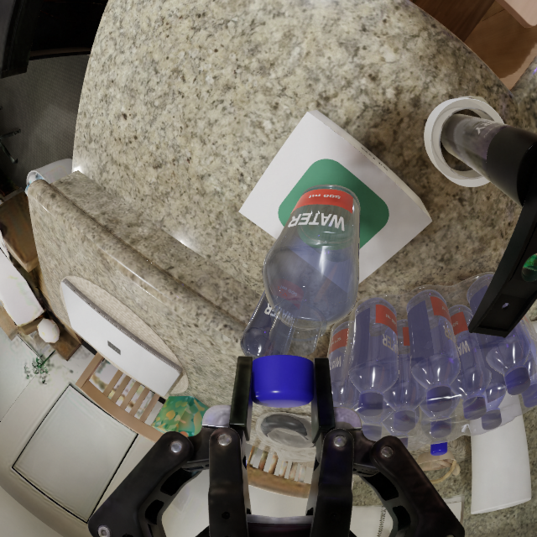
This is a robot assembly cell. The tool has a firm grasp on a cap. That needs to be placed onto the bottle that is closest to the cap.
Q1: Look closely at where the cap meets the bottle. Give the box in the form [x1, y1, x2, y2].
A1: [230, 290, 360, 420]
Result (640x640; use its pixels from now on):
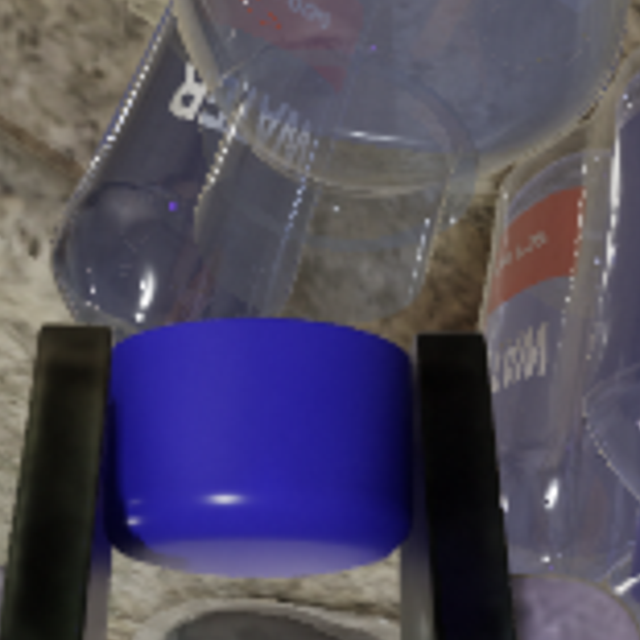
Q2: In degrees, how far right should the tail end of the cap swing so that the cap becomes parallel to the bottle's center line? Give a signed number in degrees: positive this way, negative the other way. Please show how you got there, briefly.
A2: Leading end at (258, 367)
20 mm back along its center line: (254, 560)
If it were straight, that would be at (199, 536)
The difference has a component of 60.5 px right
At about 10.66 px/mm, that's 60.5 / 10.66 = 5.7 mm
Its tail end leans asin(5.7 / 20) = 17° that way, so its leading end points left
Answer: -17
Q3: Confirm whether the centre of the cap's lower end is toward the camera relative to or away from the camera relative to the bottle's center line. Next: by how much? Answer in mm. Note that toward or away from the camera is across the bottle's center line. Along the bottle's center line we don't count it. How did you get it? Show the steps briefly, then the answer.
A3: Leading end at (258, 367), bottle at (305, 253)
Gap along the axis ≈ 12.7 mm
Pushed straight on, it lands at (289, 272)
Its miss has a component of 23.0 px away from the camera
Scale that way ≈ 5.62 px/mm
Offset = 23.0 / 5.62 = 4.1 mm
Answer: Away, 4.1 mm
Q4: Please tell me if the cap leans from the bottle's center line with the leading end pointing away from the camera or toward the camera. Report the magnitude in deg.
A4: Toward, 13°
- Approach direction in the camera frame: [0.30, -0.57, 0.77]
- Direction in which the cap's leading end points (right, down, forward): [0.04, -0.78, 0.62]
